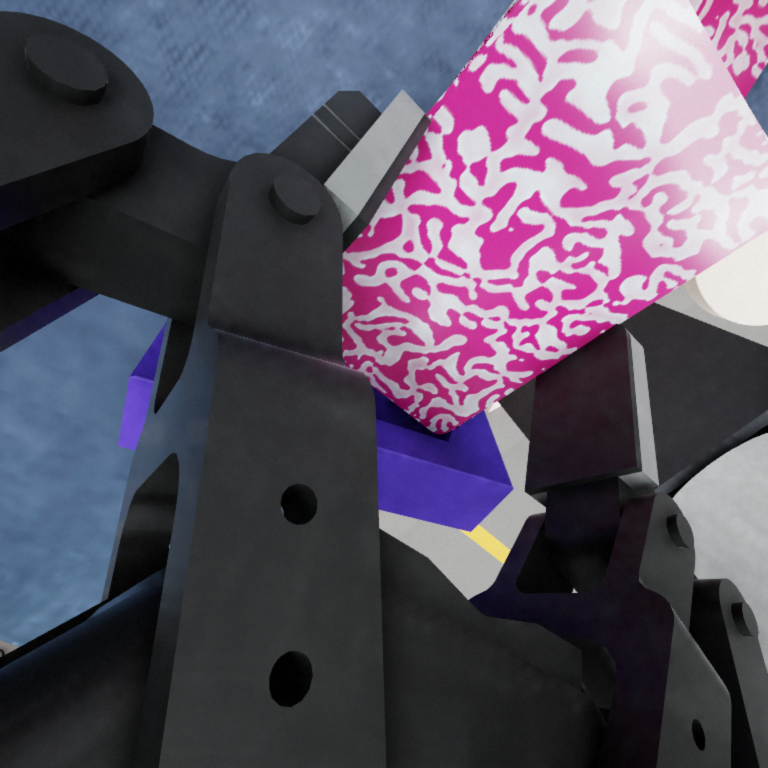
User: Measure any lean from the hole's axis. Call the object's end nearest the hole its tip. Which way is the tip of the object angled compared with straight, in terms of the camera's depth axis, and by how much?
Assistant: Away from the camera, 3°
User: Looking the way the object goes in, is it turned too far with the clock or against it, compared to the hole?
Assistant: With it
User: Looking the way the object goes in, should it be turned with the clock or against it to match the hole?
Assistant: Against it
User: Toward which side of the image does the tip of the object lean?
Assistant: Left
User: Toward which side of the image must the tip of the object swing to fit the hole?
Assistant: Right
